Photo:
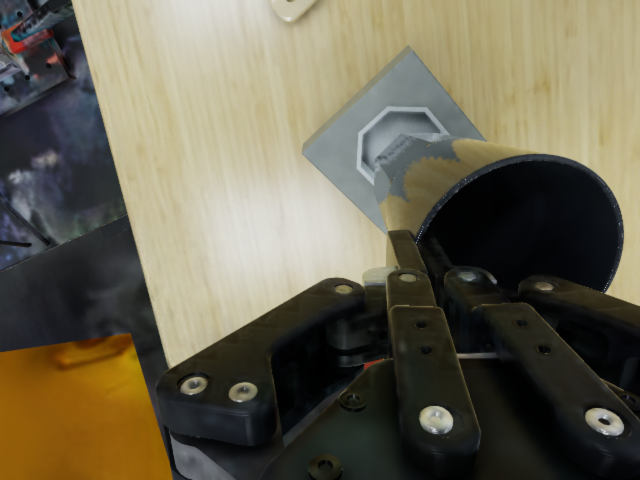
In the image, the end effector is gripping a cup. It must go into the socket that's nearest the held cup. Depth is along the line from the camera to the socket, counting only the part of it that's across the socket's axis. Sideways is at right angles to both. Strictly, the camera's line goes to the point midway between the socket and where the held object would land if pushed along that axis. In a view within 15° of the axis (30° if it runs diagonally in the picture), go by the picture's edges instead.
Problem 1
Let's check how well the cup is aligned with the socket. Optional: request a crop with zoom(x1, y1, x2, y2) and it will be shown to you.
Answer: zoom(270, 10, 640, 380)
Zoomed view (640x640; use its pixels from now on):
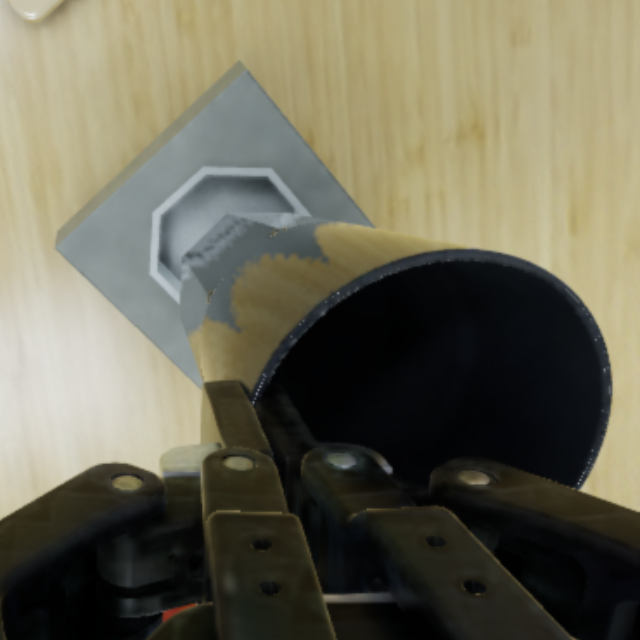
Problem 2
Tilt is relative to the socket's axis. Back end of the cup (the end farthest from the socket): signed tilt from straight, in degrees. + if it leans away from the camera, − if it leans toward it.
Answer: -6°
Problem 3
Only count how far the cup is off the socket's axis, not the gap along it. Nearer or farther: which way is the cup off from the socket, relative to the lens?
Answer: Farther
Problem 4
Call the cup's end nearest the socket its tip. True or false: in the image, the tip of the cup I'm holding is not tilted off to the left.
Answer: False
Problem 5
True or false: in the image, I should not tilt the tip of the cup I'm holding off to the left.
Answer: True
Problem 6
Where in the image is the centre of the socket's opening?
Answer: (228, 245)
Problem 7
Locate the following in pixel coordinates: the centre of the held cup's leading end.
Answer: (249, 284)
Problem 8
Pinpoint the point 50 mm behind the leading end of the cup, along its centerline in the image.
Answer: (296, 326)
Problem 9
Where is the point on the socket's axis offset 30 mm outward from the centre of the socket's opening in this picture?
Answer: (239, 277)
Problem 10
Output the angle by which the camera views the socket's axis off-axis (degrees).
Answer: 23°
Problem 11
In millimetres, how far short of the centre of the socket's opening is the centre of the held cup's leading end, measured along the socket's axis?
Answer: 25.5 mm
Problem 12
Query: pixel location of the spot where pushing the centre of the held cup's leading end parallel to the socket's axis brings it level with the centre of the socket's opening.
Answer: (239, 256)
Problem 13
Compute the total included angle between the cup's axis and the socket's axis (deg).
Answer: 12°
